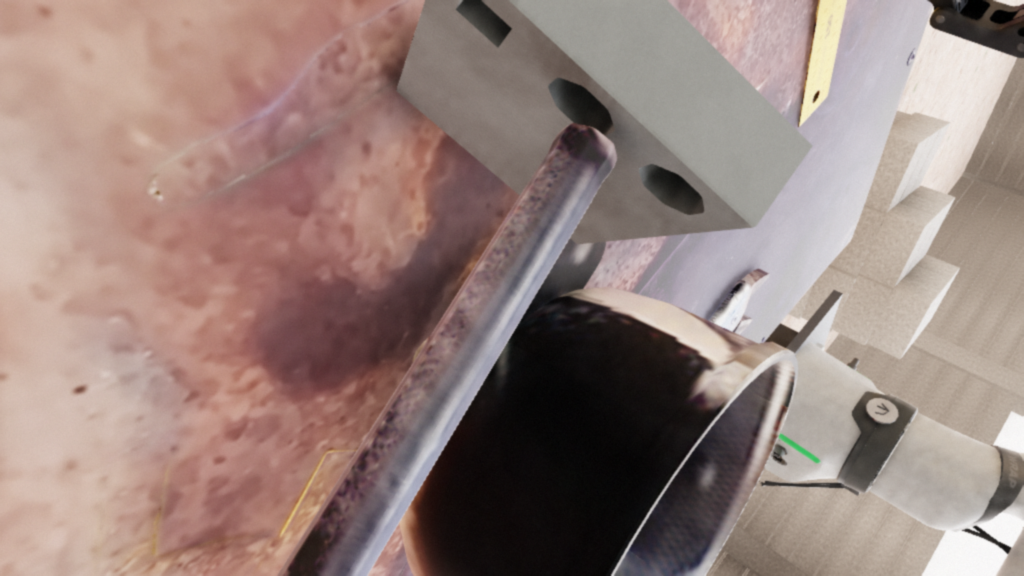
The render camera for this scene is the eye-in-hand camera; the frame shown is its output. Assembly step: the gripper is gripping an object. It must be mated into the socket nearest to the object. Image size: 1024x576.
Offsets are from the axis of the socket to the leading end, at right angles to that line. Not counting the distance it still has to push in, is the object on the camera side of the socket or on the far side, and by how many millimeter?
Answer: On the camera side, 2.5 mm.
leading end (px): (591, 140)
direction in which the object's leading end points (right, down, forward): [0.50, -0.82, 0.27]
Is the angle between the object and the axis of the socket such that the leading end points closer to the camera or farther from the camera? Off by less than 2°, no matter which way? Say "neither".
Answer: farther
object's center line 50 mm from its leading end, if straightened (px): (434, 346)
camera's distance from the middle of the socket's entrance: 13.5 cm
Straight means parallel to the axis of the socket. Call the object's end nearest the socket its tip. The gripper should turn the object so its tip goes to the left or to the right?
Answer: So the tip goes to the right.
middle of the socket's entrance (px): (581, 108)
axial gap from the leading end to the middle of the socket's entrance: 4.9 mm
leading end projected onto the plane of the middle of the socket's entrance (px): (606, 121)
